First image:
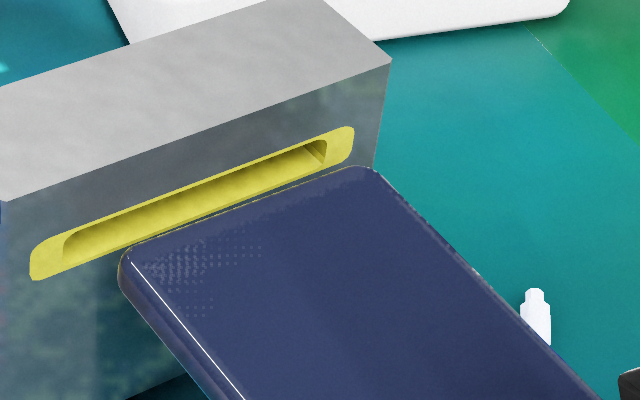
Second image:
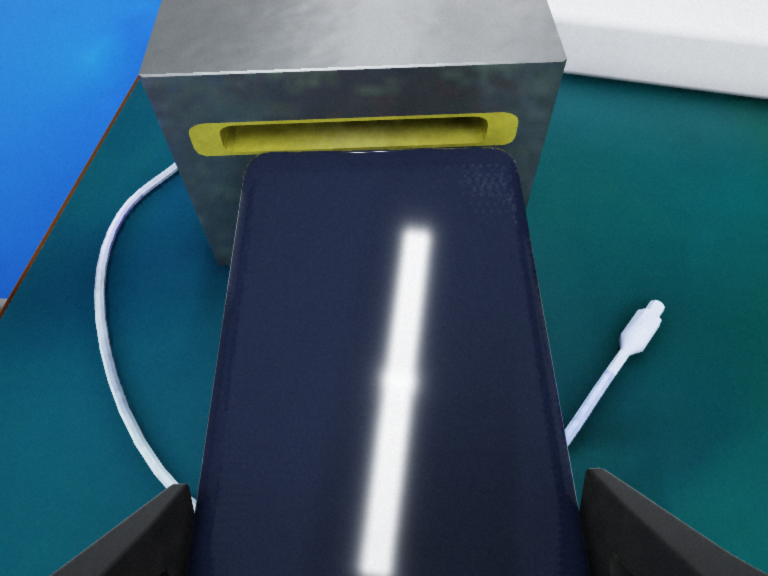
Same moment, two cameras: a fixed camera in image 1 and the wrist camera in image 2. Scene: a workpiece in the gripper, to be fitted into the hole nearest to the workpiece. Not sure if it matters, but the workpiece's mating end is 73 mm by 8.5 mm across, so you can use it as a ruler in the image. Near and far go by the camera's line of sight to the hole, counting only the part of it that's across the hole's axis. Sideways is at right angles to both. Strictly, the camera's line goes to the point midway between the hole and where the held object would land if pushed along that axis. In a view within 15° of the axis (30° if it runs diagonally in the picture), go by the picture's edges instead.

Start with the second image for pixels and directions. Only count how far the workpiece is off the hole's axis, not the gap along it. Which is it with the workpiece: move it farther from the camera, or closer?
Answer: Move it closer to the camera, 2.0 mm.

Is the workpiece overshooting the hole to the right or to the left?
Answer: right

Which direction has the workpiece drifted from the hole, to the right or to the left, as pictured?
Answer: It has drifted to the right.

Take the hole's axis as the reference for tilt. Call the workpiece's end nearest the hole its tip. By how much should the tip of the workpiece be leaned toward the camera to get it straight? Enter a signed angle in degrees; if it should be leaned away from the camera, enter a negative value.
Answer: -3°

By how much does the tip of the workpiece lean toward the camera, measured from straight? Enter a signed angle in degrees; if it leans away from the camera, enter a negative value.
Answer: 3°

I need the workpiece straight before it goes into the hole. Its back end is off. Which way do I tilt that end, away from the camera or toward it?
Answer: Toward the camera.
